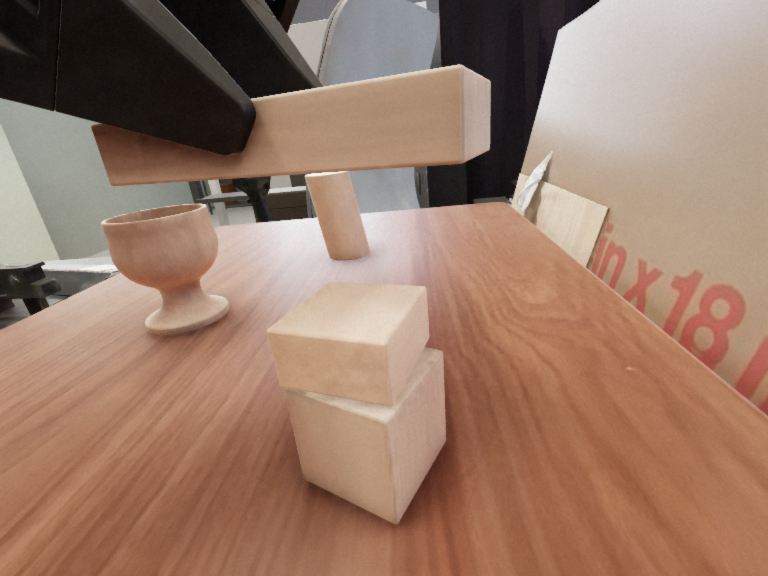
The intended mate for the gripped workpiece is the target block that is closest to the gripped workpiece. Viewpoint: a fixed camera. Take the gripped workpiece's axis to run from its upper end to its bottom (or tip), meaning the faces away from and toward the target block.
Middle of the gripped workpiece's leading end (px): [289, 169]
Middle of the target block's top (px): [351, 305]
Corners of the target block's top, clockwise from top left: [261, 329], [329, 279], [429, 285], [385, 344]
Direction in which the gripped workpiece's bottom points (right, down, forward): [0.09, 0.92, 0.37]
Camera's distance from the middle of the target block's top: 9.0 cm
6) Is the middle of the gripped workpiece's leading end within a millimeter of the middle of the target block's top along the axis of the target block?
No
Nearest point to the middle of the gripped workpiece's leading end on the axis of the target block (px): [331, 169]
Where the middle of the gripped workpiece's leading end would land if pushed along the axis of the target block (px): [311, 288]
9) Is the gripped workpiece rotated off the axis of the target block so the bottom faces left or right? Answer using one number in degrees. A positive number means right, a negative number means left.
0
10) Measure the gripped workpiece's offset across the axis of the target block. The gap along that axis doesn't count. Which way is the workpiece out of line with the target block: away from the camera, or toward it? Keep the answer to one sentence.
It is out of line away from the camera.
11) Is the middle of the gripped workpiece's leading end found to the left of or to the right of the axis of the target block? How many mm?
9.1 mm left
